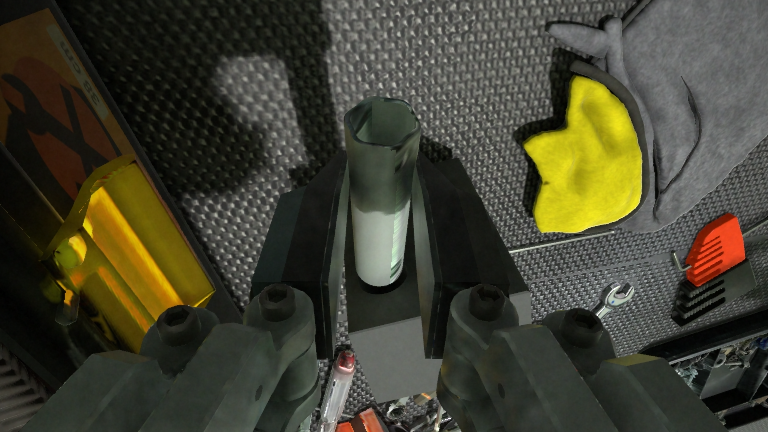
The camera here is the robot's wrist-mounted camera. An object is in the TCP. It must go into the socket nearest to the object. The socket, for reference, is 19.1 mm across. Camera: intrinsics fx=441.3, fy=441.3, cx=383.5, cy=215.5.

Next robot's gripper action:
Swing the object's rear end 8° to the left and 22° away from the viewer, pivoting on its leading end. Then guide it straight in.
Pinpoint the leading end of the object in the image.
(379, 265)
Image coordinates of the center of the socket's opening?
(382, 275)
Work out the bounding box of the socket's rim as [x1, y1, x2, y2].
[357, 257, 407, 294]
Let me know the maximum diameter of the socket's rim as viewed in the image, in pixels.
51 px
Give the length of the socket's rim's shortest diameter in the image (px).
35 px
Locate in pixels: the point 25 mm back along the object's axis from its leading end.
(379, 229)
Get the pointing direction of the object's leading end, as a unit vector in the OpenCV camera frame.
[-0.02, 0.56, 0.83]
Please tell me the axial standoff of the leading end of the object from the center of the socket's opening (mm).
5 mm
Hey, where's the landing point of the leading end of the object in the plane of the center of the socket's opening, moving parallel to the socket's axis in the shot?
(382, 276)
